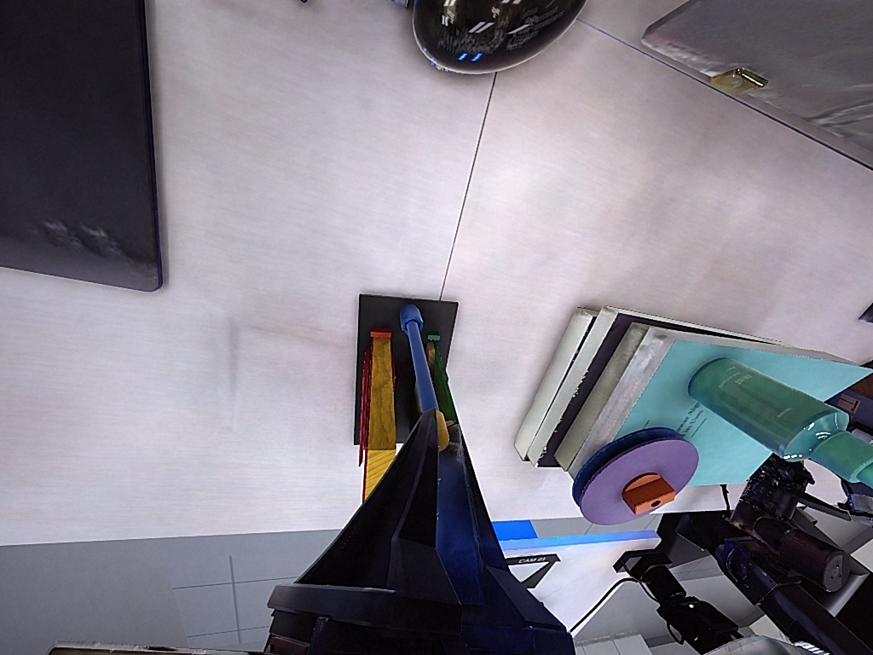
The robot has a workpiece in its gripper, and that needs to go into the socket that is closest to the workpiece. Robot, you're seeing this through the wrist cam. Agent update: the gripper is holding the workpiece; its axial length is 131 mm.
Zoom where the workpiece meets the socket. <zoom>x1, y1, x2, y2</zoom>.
<zoom>360, 270, 460, 370</zoom>
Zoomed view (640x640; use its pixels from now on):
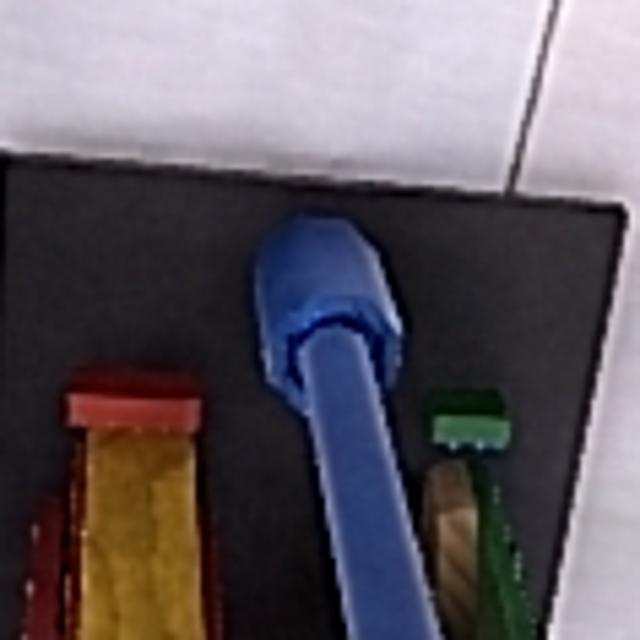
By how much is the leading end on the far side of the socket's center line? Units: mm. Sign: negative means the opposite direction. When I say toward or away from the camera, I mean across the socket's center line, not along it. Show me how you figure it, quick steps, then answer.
Leading end at (331, 346), socket at (335, 357)
Gap along the axis ≈ 0.3 mm
Pushed straight in, it lands at (331, 345)
Its miss has a component of 11.9 px to the near side
Scale that way ≈ 6.56 px/mm
Offset = 11.9 / 6.56 = 1.8 mm
=> -1.8
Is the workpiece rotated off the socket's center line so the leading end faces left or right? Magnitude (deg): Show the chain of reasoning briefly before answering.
Leading end at (331, 346)
50 mm back along its center line: (373, 541)
If it were straight, that would be at (375, 535)
The difference has a component of 3.2 px left
At about 8.89 px/mm, that's 3.2 / 8.89 = 0.4 mm
Its back end leans asin(0.4 / 50) = 0° that way
=> 0 deg
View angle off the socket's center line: 26 deg
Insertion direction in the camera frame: [-0.18, -0.43, 0.88]
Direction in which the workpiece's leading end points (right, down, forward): [-0.17, -0.45, 0.88]
